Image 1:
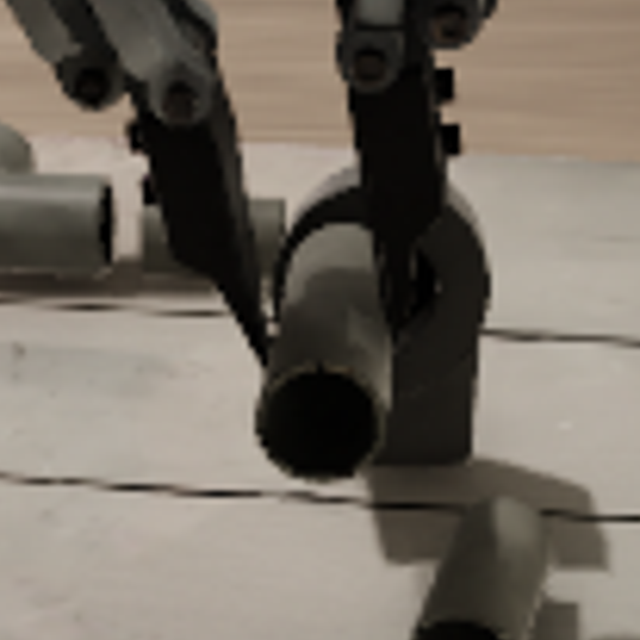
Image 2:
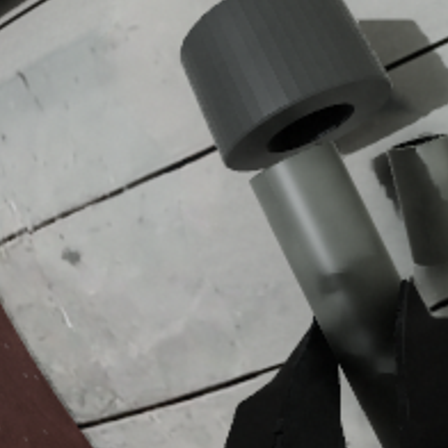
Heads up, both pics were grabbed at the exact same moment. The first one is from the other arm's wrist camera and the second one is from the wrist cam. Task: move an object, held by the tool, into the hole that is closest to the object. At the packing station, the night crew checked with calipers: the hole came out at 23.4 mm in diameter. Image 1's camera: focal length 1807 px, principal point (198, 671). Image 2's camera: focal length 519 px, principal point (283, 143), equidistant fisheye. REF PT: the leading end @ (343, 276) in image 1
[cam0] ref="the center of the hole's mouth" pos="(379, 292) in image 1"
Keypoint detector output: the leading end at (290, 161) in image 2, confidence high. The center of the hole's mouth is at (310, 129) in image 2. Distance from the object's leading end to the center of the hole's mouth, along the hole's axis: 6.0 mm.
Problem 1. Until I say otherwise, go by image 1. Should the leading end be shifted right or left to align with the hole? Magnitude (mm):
right, 7.3 mm
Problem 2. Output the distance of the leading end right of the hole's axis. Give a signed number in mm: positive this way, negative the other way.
-7.3
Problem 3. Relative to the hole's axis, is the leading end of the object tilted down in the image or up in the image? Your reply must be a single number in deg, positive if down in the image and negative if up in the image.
-7
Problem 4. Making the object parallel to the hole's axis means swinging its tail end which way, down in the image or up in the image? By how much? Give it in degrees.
up, 7°
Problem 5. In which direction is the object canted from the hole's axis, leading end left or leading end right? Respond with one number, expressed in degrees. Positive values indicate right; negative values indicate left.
0
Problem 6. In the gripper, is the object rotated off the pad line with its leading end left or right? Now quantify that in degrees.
0°
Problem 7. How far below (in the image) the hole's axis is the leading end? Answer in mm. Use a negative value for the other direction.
-4.1
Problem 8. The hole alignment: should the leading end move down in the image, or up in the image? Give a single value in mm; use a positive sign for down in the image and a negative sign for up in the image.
+4.1
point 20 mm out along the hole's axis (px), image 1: (376, 312)
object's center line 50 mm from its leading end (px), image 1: (329, 365)
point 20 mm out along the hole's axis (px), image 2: (347, 203)
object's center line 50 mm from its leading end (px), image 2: (385, 352)
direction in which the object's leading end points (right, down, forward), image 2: [-0.44, -0.89, 0.15]
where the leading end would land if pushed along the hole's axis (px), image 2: (280, 139)
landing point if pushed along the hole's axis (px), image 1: (344, 271)
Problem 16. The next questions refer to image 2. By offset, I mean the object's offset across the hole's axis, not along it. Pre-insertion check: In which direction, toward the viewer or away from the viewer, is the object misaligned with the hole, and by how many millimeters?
Toward the viewer, 3.6 mm
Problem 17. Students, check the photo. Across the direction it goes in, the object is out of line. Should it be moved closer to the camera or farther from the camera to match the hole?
Farther
